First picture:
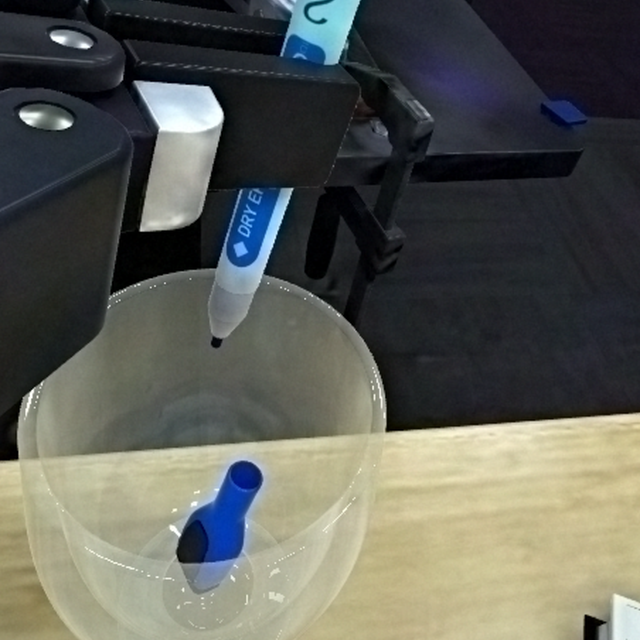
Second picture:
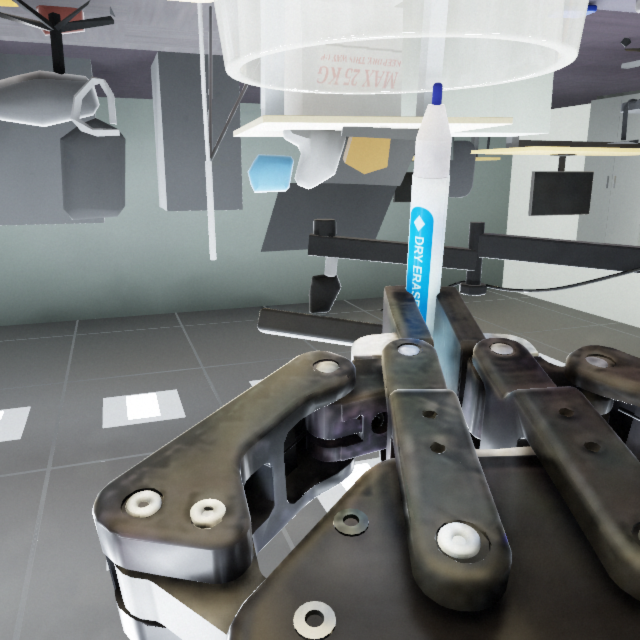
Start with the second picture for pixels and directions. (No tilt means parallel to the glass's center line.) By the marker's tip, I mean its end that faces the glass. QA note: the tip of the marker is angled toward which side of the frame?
Right
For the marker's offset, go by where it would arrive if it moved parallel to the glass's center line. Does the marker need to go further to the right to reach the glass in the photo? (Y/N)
N
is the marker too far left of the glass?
no
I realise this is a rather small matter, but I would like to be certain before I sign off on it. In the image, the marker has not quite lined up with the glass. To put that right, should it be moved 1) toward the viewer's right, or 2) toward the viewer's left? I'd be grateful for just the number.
2
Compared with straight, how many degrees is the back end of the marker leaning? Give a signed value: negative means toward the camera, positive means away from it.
+11°
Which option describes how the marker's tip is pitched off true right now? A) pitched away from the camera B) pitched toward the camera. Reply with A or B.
B
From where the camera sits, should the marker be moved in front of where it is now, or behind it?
in front
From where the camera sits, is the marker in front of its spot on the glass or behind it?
behind
